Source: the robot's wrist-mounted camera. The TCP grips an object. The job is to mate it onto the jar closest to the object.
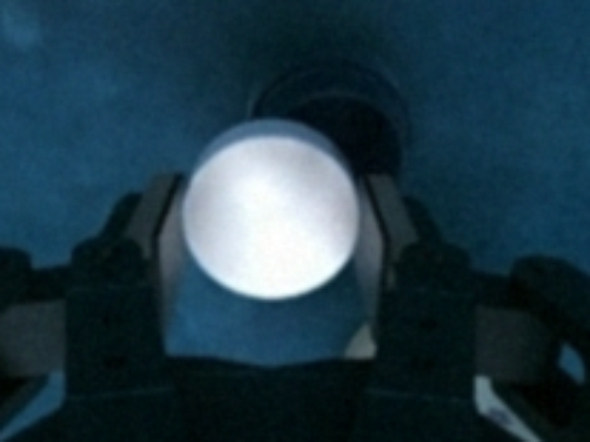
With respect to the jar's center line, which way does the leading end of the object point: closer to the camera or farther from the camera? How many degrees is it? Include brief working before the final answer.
Leading end at (271,200)
10 mm back along its center line: (271,217)
If it were straight, that would be at (272,223)
The difference has a component of 5.5 px closer to the camera
At about 3.79 px/mm, that's 5.5 / 3.79 = 1.5 mm
Its tail end leans asin(1.5 / 10) = 9° that way, so its leading end points farther from the camera
Answer: 9° farther
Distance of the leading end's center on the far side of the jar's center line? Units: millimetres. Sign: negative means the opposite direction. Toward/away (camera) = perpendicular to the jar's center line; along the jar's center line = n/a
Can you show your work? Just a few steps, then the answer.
Leading end at (271,200), jar at (333,160)
Gap along the axis ≈ 3.6 mm
Pushed straight on, it lands at (271,192)
Its miss has a component of 27.7 px farther from the camera
Scale that way ≈ 3.68 px/mm
Offset = 27.7 / 3.68 = 7.5 mm
Answer: 7.5
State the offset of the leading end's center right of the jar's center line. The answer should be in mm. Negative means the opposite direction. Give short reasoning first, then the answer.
Leading end at (271,200), jar at (333,160)
Gap along the axis ≈ 3.6 mm
Pushed straight on, it lands at (271,192)
Its miss has a component of 64.1 px left
Scale that way ≈ 4.21 px/mm
Offset = 64.1 / 4.21 = 15.2 mm
Answer: -15.2
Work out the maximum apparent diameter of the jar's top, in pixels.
154
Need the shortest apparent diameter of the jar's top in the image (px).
135
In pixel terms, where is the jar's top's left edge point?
(256,166)
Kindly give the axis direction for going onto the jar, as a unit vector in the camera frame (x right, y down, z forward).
[-0.02, -0.46, 0.89]
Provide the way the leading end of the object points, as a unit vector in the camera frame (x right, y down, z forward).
[-0.01, -0.33, 0.94]
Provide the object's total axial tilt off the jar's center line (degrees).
8
